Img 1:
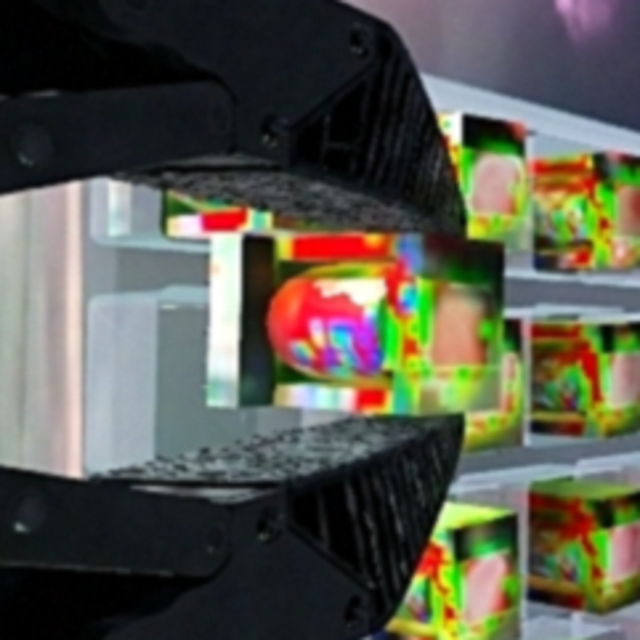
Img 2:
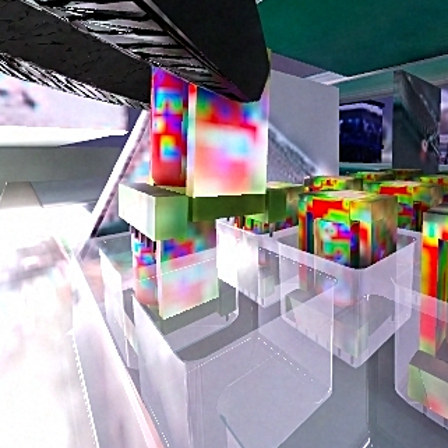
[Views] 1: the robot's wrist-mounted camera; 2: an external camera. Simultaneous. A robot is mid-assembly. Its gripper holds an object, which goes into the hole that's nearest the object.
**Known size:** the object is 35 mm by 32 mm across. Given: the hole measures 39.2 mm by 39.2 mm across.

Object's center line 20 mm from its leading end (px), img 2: [205, 166]
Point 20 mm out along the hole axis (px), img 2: [231, 206]
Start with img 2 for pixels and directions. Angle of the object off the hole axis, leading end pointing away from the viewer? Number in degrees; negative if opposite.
-1
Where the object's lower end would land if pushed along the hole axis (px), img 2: [204, 269]
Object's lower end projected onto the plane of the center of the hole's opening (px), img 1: [250, 321]
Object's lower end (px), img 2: [202, 235]
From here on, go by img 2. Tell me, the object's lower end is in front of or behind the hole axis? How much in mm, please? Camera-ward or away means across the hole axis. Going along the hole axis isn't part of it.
11.2 mm behind
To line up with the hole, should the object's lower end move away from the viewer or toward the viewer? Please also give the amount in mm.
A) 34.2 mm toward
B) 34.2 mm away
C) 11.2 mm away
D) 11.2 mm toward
D
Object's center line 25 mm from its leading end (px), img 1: [361, 323]
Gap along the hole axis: 10.2 mm
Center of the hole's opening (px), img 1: [257, 385]
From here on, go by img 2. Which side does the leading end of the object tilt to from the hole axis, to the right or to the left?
Left
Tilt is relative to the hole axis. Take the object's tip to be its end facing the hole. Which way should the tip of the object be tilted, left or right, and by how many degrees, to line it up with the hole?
Right, 4 degrees
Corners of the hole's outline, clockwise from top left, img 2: [125, 283], [254, 244], [342, 280], [185, 367]
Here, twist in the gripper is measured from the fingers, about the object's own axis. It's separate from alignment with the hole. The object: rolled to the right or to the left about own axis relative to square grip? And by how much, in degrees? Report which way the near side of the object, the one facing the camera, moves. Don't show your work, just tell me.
1° left
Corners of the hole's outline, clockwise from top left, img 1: [158, 284], [346, 294], [342, 471], [153, 492]
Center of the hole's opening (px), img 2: [234, 281]
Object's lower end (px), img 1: [278, 321]
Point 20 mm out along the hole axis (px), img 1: [314, 388]
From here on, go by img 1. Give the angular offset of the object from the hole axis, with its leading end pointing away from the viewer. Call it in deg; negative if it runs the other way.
-4
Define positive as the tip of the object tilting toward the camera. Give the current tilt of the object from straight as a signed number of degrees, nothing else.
4
